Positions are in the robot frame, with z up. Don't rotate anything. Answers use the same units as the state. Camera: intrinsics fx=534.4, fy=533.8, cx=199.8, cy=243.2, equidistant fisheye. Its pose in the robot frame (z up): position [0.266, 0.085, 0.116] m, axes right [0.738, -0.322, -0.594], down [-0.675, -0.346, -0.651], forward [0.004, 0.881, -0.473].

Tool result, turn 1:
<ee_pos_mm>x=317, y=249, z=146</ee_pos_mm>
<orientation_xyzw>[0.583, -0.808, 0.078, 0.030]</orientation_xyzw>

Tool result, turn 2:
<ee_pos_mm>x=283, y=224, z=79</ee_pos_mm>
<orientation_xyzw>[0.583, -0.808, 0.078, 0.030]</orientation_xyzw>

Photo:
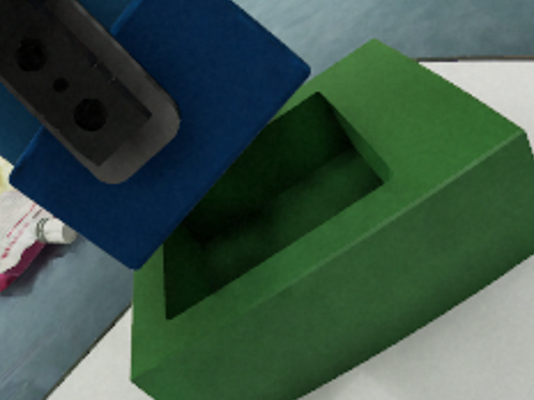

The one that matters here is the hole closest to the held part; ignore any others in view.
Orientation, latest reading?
[0.583, -0.808, 0.078, 0.030]

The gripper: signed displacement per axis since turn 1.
x=-34, y=-25, z=-67

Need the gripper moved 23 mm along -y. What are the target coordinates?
x=283, y=201, z=79
